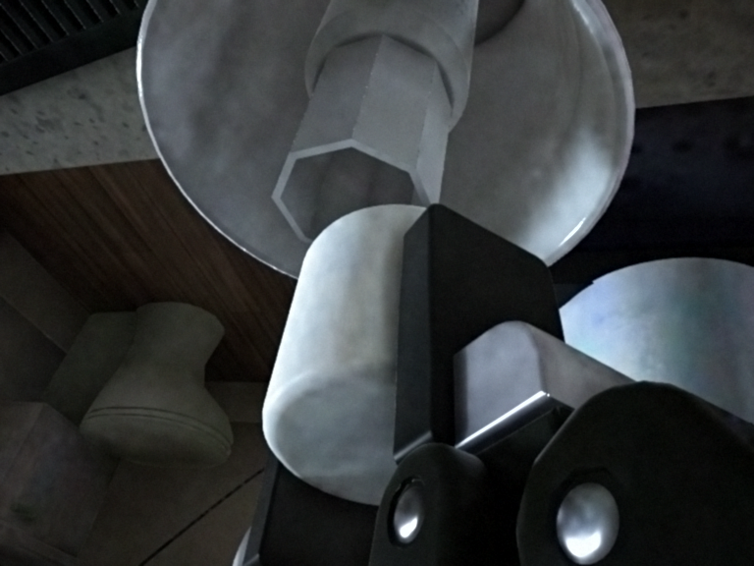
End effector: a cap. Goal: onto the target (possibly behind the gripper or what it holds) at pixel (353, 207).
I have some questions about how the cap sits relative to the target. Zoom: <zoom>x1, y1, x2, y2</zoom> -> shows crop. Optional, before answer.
<zoom>284, 60, 754, 530</zoom>
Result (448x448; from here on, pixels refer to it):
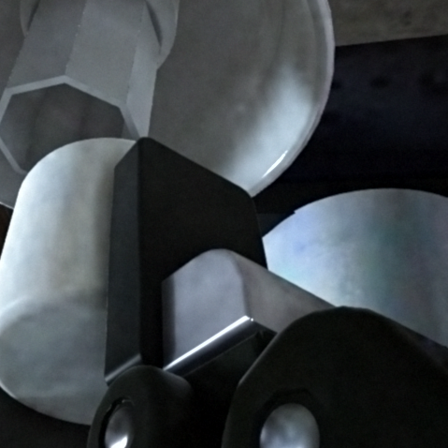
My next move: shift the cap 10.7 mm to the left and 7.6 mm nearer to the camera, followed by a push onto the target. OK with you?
Not yet. Tilt the cap's rear end 9° further from the camera, pivoting on its leading end. Then make that move, and push it straight on.
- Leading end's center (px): [111, 210]
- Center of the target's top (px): [66, 140]
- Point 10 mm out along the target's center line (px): [55, 181]
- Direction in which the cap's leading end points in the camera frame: [0.10, -0.67, 0.74]
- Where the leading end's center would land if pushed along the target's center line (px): [116, 180]
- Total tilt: 10°
